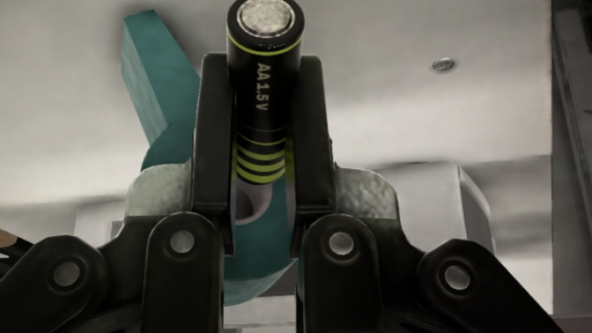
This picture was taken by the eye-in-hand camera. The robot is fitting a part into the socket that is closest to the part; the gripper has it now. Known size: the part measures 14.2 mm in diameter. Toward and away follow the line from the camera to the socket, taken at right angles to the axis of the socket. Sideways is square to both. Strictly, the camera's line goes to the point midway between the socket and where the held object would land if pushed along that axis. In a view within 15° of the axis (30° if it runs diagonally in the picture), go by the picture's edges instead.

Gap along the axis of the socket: 16.8 mm
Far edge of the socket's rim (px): [247, 160]
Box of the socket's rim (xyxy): [199, 156, 267, 219]
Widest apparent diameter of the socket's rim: 68 px
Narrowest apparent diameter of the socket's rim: 62 px

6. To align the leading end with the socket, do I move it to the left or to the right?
Left

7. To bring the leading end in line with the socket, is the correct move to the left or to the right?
Left
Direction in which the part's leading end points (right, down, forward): [-0.02, 0.55, 0.83]

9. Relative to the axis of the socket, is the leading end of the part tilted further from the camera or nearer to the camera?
Nearer

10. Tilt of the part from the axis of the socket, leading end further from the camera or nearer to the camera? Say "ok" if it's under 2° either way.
Nearer

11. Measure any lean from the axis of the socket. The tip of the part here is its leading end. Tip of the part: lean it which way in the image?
Left

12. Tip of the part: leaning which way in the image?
Right
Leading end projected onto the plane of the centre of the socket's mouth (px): [245, 189]
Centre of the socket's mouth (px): [233, 187]
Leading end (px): [258, 164]
